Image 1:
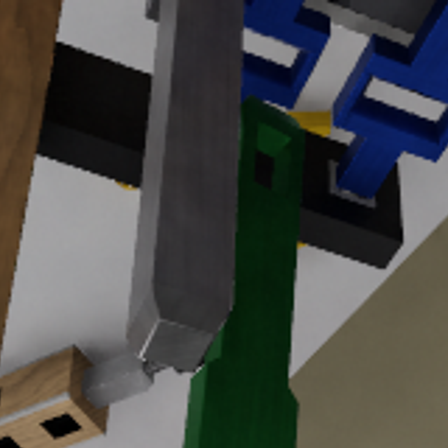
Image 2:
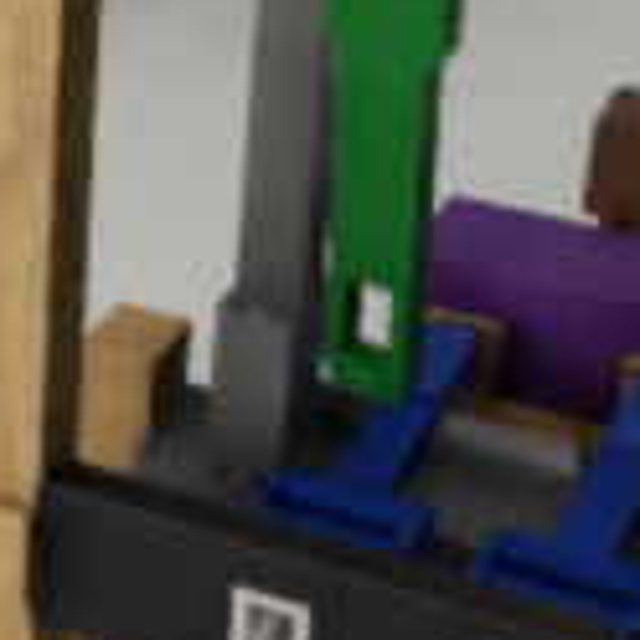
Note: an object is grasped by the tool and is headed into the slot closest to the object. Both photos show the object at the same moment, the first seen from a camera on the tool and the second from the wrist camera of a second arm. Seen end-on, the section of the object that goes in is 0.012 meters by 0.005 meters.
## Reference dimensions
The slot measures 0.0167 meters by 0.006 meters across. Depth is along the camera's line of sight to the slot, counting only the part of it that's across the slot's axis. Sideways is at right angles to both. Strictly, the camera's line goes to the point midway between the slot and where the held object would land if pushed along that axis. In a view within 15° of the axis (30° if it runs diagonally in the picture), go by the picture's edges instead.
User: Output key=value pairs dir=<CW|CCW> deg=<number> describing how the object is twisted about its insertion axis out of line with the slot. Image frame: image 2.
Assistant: dir=CW deg=10

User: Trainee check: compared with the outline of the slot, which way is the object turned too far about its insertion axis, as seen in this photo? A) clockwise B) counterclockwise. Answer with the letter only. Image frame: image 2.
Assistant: A

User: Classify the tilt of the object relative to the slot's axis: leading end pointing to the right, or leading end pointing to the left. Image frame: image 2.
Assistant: Right

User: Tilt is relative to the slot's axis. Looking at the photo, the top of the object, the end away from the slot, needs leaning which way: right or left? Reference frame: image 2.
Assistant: right

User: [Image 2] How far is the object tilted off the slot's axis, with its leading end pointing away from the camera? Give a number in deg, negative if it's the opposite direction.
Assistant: 7

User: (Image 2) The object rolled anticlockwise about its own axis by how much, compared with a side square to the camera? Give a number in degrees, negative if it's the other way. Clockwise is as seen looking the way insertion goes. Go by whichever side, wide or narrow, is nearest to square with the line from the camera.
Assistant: -25

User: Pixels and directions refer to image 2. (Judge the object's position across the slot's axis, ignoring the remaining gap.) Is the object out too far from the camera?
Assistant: Yes

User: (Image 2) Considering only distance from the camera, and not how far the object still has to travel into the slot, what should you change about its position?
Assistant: Move it closer to the camera

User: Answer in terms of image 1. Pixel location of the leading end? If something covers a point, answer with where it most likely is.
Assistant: (269, 109)

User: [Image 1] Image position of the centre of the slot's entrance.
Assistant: (254, 54)

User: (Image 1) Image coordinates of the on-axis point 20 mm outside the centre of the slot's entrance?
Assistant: (252, 126)

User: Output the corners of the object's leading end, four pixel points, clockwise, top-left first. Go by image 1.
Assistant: (249, 88), (299, 116), (289, 128), (238, 101)

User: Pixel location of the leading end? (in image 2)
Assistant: (370, 395)

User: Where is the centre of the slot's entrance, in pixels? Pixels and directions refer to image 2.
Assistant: (339, 510)

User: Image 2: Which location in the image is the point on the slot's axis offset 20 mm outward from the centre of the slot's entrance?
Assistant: (351, 389)

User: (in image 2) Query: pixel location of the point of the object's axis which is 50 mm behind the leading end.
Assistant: (388, 87)

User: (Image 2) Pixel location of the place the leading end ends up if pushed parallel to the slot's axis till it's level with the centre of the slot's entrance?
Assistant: (359, 505)

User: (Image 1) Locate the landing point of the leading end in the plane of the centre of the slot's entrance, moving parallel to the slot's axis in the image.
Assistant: (270, 43)
